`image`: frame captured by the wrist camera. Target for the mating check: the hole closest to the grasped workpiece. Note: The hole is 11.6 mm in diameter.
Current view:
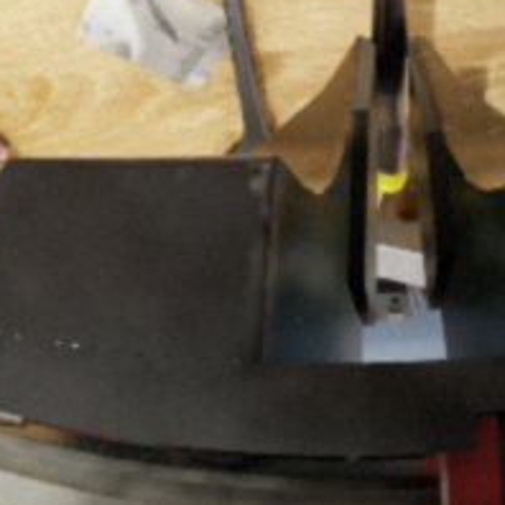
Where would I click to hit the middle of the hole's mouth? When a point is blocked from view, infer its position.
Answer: [410, 205]

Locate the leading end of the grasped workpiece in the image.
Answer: [390, 180]

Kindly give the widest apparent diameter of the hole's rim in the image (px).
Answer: 36

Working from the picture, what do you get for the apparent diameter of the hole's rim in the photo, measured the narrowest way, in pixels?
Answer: 31

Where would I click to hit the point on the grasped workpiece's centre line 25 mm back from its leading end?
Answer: [390, 137]

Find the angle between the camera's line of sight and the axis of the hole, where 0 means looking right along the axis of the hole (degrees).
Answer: 27

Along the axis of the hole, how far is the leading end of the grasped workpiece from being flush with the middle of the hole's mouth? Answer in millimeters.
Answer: 6.2 mm

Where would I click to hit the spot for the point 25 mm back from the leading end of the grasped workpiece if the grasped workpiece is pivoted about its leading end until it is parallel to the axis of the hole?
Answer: [388, 138]

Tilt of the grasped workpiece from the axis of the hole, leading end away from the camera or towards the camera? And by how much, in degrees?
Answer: 0 degrees

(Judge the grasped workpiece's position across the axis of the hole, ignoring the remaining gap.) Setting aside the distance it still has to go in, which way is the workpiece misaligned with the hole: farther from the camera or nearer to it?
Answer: Farther

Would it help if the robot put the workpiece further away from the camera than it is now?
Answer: No

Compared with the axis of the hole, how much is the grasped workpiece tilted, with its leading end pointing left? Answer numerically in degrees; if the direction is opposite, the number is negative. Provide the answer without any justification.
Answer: 1
